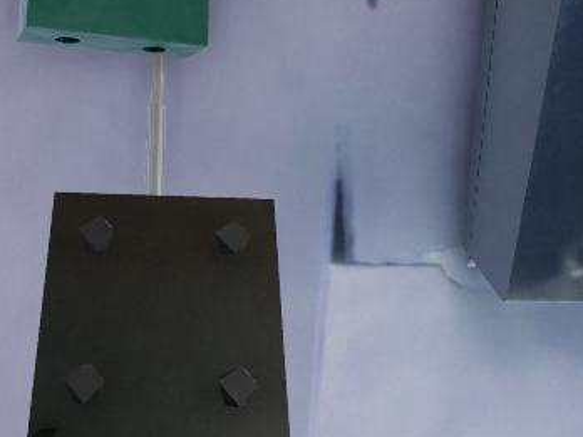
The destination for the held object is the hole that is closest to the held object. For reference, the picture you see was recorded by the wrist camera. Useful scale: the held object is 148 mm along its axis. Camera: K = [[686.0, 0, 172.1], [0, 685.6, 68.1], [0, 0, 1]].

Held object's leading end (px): (158, 54)
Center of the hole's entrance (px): (154, 49)
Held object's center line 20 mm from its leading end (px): (156, 121)
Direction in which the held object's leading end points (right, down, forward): [0.02, -0.91, 0.42]
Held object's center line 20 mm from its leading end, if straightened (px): (156, 125)
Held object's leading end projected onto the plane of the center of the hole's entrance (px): (158, 51)

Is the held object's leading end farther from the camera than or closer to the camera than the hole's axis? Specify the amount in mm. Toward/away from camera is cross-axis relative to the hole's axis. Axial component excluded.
2 mm farther

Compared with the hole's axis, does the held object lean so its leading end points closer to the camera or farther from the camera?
Farther

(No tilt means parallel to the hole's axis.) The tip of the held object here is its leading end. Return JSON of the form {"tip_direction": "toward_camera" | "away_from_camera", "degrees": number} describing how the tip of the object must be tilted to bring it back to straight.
{"tip_direction": "toward_camera", "degrees": 12.6}
